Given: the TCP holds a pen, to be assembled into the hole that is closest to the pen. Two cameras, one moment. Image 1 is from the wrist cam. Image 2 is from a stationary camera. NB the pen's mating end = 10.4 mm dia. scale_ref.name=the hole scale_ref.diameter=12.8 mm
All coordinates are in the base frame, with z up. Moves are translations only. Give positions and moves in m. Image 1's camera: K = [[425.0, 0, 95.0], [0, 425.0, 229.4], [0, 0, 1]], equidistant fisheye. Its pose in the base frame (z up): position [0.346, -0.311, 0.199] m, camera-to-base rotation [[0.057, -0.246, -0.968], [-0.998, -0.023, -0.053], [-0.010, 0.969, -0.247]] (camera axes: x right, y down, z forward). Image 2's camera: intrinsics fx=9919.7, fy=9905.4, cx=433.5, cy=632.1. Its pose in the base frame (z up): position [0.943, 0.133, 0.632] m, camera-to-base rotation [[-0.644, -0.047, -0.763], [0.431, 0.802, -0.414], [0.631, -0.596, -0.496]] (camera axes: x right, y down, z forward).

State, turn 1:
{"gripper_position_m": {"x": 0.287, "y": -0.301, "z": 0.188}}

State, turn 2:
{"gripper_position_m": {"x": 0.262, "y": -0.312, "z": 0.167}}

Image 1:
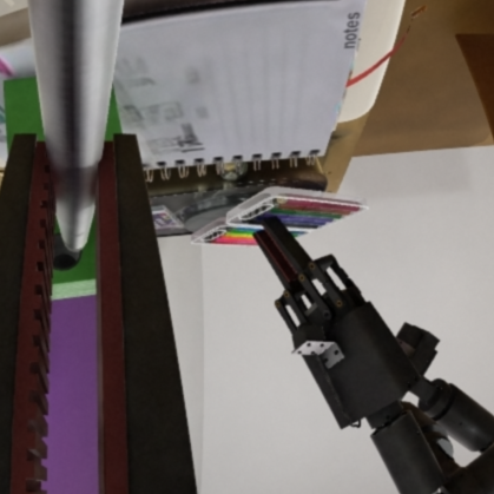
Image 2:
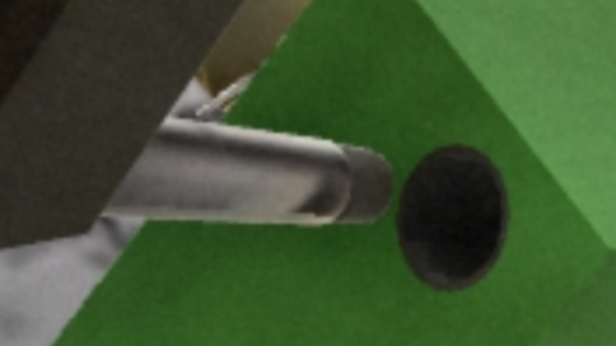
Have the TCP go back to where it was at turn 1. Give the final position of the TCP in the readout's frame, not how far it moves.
{"x": 0.287, "y": -0.301, "z": 0.188}
